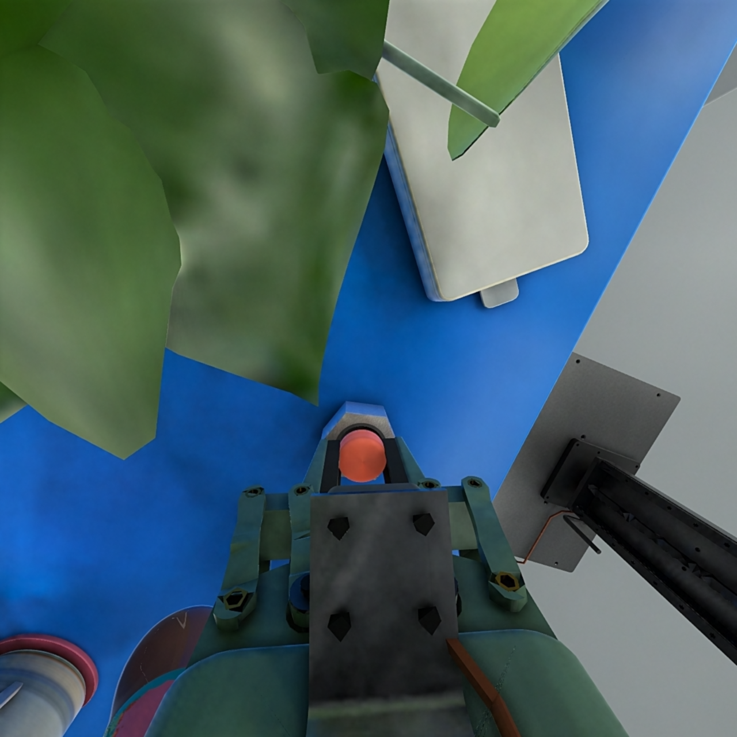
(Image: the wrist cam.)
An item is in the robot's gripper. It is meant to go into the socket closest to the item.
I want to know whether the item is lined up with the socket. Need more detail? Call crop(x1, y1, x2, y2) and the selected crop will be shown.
crop(320, 400, 420, 500)
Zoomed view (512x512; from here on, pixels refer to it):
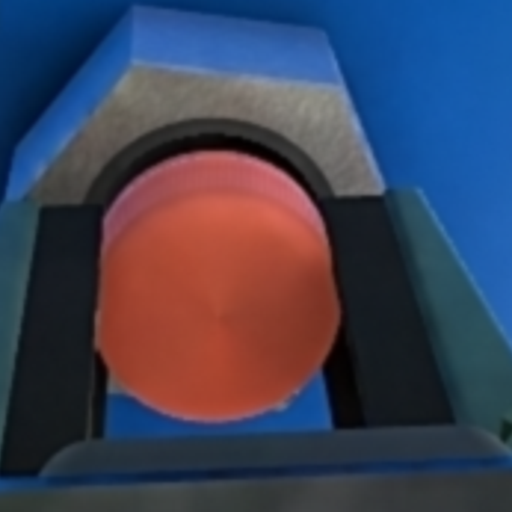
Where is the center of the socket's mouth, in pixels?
(209,242)
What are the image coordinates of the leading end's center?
(210,253)
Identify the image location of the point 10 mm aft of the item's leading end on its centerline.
(215,295)
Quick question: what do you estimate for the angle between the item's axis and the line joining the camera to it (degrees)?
27.3°
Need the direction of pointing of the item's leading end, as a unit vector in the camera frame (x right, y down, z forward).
[-0.08, -0.20, 0.98]
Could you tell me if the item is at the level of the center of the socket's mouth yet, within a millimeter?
No
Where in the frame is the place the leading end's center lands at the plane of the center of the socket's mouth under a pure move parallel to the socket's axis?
(207,210)
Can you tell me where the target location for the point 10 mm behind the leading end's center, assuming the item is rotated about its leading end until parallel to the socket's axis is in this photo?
(214,296)
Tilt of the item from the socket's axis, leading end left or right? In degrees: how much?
Left, 0.9°
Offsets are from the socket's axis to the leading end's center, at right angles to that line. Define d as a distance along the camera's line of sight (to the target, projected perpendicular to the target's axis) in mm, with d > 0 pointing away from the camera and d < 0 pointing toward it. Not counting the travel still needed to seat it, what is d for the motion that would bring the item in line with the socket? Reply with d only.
4.6
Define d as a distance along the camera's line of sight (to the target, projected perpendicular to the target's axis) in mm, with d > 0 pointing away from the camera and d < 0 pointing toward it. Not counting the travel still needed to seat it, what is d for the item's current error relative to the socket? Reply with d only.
-4.6
